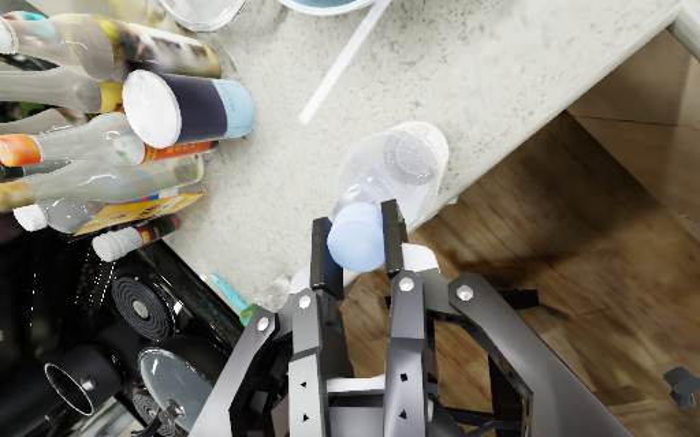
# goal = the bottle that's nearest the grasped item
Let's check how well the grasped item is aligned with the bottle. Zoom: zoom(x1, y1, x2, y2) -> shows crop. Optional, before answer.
zoom(320, 150, 460, 290)
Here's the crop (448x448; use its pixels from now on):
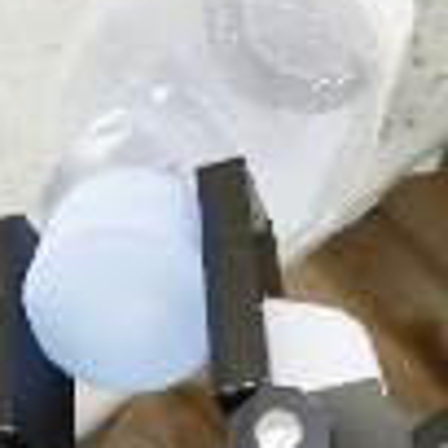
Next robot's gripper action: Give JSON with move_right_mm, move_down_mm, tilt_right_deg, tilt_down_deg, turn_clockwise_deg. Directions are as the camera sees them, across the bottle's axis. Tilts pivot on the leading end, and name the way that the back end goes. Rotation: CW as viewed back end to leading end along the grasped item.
{"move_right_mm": -9.1, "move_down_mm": -2.0, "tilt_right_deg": -12, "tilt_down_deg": -3, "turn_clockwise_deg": 0}
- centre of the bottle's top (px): (101, 219)
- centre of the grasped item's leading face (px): (137, 254)
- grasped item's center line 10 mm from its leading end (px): (129, 283)
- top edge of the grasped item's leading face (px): (138, 167)
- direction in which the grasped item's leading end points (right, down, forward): [0.16, -0.42, 0.90]
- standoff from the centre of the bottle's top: 7.6 mm
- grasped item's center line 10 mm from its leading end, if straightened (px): (116, 279)
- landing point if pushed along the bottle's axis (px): (151, 236)
